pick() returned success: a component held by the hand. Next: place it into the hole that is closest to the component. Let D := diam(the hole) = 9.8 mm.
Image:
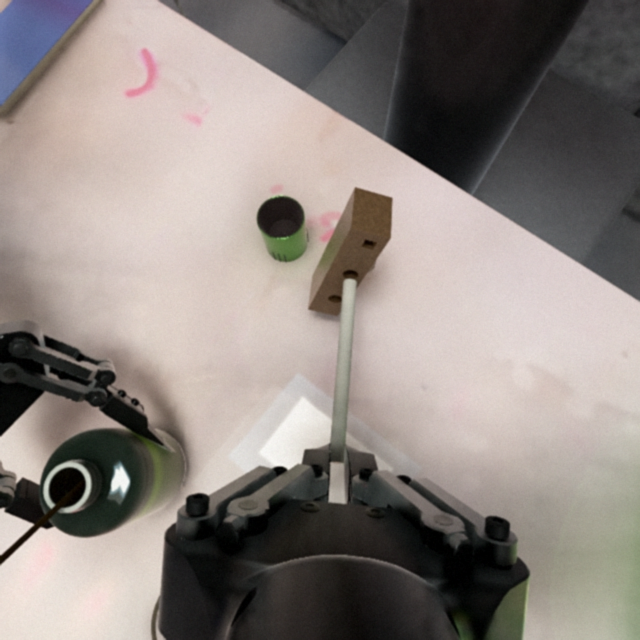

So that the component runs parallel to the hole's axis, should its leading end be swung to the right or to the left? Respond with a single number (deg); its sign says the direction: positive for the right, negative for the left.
1
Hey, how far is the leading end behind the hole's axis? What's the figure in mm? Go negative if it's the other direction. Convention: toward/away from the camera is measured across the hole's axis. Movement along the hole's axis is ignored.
-2.9
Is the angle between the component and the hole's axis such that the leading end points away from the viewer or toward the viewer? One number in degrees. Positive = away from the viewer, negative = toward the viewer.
-5
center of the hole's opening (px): [350, 274]
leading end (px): [350, 281]
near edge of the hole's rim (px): [350, 270]
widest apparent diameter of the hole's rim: 16 px
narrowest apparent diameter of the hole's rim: 9 px
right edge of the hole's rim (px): [358, 275]
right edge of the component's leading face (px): [356, 282]
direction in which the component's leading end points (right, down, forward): [0.09, -0.92, 0.39]
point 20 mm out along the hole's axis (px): [347, 302]
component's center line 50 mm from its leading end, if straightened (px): [343, 358]
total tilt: 5 deg
